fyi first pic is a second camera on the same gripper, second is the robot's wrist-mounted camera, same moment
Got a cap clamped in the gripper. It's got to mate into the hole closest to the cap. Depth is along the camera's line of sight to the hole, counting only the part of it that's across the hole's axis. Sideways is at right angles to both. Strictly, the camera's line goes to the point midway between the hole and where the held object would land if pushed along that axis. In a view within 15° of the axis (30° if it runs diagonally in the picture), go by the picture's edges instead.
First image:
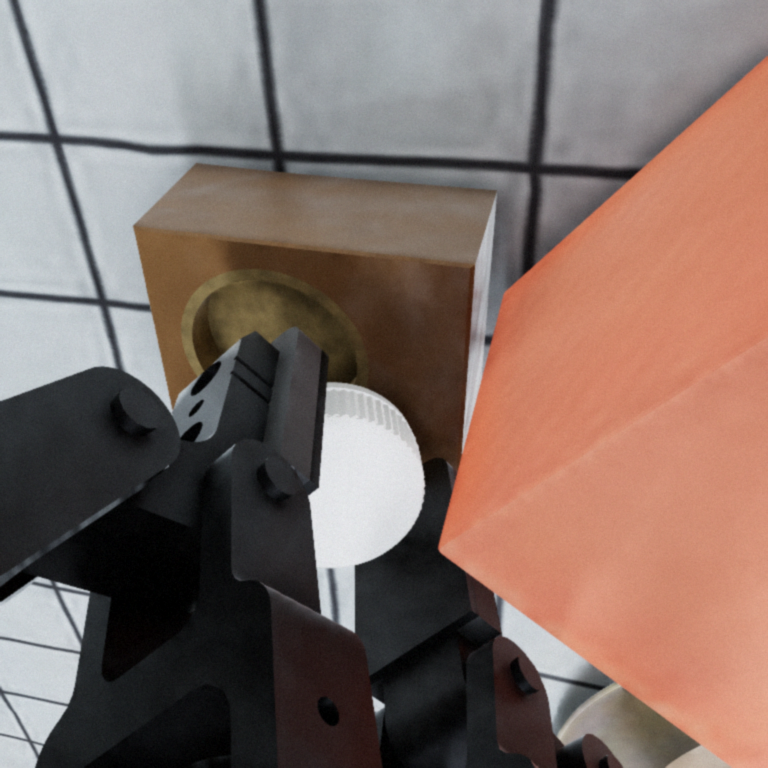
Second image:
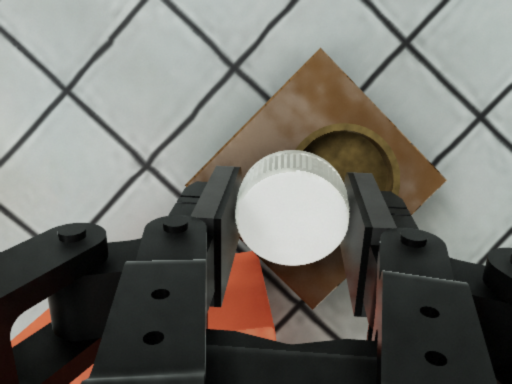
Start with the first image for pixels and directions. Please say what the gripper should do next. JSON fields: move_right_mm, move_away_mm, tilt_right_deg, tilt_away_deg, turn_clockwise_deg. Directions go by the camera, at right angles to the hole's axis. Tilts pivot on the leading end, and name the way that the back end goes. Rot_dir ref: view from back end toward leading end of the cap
{"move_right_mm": -16.8, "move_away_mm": -3.0, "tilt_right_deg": -13, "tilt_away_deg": 18, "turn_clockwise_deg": 0}
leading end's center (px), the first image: x=330, y=457
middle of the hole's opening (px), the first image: x=273, y=355
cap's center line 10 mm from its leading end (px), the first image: x=333, y=491
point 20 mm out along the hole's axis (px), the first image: x=232, y=427
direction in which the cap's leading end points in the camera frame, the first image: [-0.10, -0.46, 0.88]
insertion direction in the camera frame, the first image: [0.23, -0.60, 0.76]
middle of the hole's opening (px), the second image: x=343, y=181
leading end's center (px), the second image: x=292, y=198
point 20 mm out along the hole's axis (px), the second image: x=358, y=188
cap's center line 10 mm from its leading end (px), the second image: x=292, y=216
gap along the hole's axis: 13.8 mm
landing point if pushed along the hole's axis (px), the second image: x=288, y=192
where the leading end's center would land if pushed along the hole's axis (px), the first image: x=351, y=407
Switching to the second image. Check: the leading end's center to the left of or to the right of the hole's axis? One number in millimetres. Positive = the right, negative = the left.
-16.7
